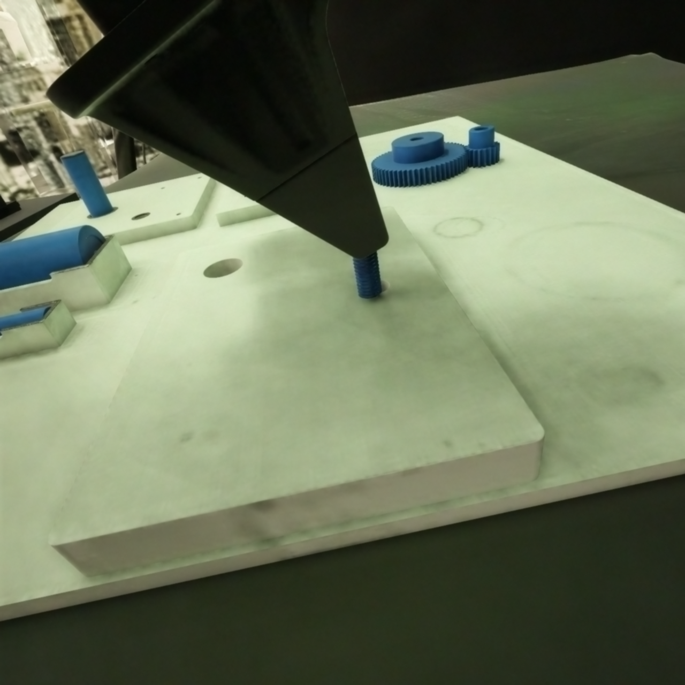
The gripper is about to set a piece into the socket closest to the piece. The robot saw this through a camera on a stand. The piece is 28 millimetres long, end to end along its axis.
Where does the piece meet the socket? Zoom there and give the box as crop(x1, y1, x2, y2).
crop(320, 240, 420, 340)
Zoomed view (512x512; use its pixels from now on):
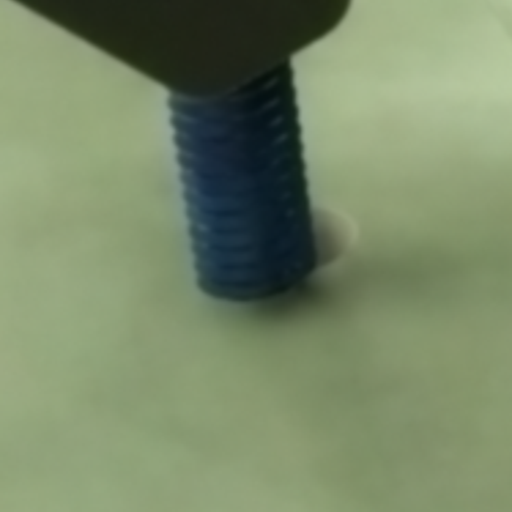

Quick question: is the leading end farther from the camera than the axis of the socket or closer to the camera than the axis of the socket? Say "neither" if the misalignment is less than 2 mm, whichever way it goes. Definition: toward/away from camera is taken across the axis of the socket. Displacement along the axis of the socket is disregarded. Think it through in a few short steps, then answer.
Leading end at (256, 270), socket at (289, 238)
Gap along the axis ≈ 1.5 mm
Pushed straight in, it lands at (259, 290)
Its miss has a component of 45.7 px closer to the camera
Scale that way ≈ 7.58 px/mm
Offset = 45.7 / 7.58 = 6.0 mm
Answer: closer
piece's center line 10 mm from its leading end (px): (236, 130)
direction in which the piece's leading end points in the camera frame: [0.16, 0.80, 0.58]
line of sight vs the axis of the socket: 61°
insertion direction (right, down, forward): [0.18, 0.79, 0.58]
